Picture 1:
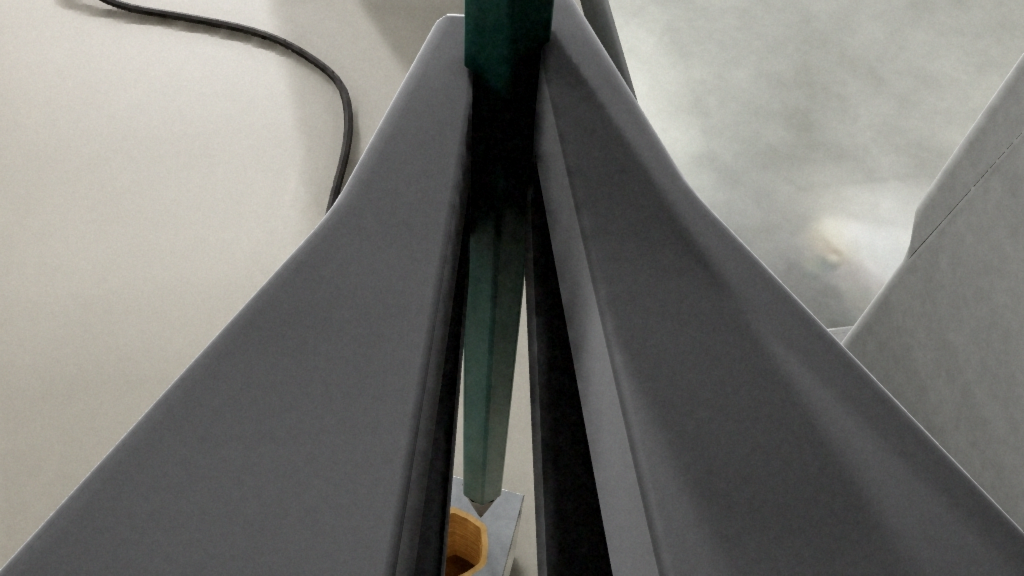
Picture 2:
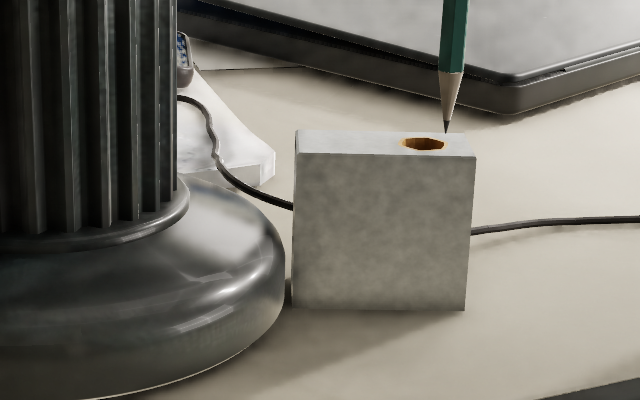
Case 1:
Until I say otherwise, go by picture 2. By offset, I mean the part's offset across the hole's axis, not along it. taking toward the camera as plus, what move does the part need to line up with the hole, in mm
-3.3 mm
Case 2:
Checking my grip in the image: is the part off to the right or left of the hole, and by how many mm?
Right, 6.1 mm
